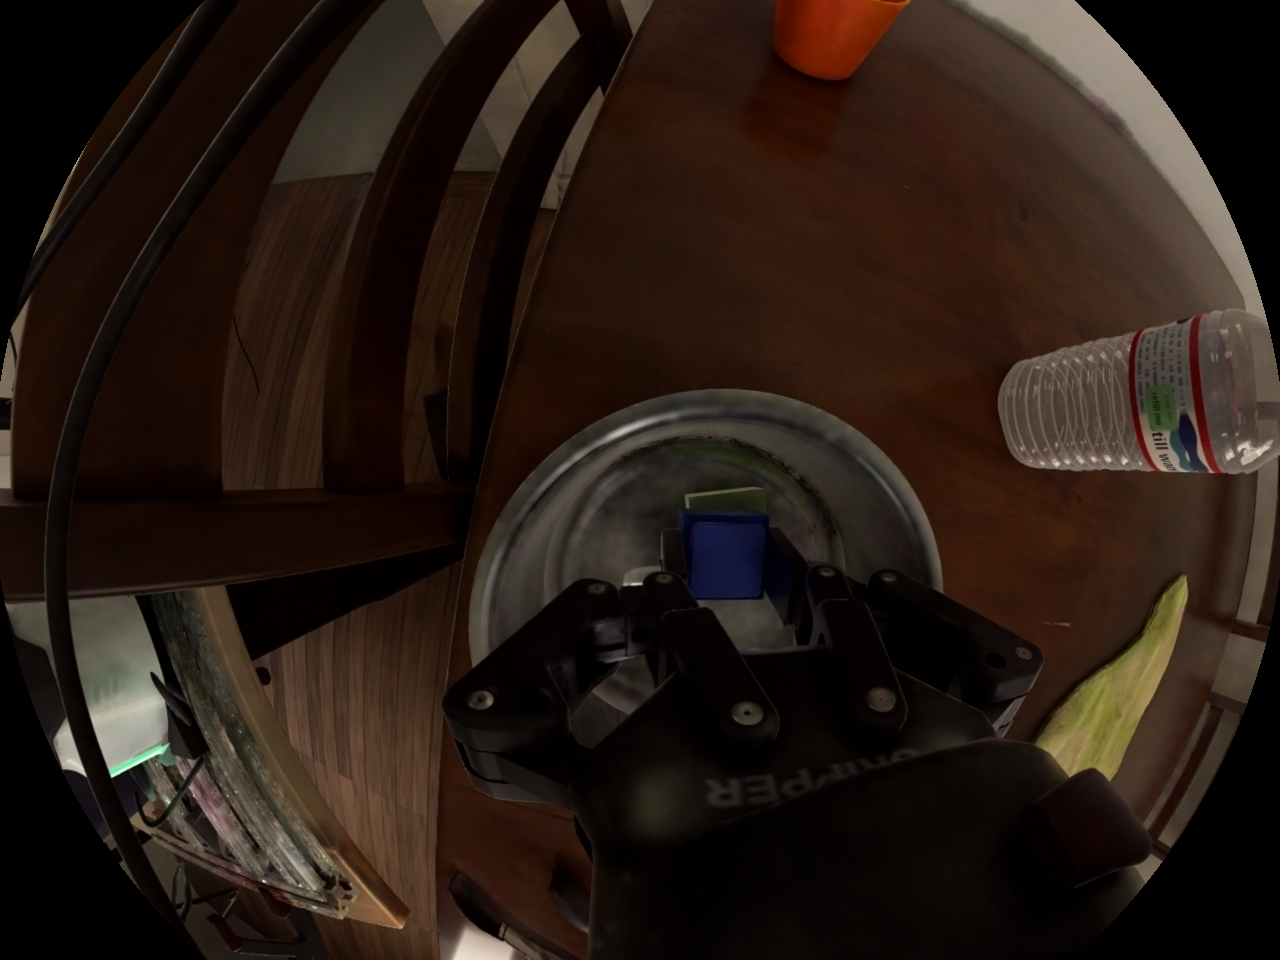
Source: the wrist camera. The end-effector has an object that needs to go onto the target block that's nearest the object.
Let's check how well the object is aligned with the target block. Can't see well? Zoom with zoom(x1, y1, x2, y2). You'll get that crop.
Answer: zoom(620, 440, 820, 640)
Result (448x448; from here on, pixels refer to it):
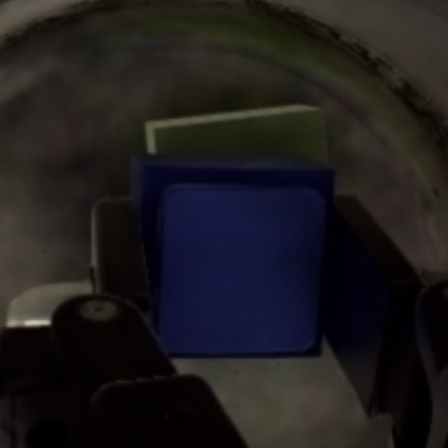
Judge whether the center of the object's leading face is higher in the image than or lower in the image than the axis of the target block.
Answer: lower
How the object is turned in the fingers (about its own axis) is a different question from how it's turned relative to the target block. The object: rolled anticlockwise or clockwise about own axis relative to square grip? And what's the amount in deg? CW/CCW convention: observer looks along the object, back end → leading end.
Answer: 1° clockwise
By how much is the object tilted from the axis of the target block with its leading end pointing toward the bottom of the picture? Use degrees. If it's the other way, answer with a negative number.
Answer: 0
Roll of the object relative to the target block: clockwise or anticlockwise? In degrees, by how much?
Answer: 8° clockwise
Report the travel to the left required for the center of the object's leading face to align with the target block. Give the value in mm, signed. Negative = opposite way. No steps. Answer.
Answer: -6.3
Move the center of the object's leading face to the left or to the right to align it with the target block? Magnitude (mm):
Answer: 6.3 mm right
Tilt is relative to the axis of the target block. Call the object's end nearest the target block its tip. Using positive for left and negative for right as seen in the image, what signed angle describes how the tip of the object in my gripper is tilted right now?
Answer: 2°
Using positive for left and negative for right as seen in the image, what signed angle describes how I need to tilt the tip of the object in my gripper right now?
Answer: -2°
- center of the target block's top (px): (247, 205)
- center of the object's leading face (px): (214, 242)
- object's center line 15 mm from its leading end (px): (231, 259)
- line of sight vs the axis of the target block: 13°
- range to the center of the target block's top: 18.2 cm
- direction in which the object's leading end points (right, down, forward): [-0.02, -0.04, 1.00]
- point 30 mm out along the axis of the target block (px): (282, 234)
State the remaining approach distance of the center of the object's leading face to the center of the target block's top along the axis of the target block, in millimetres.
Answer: Can't tell exactly when looking along the axis: roughly 0 to 18 mm. A look from the side would settle it.
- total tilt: 2°
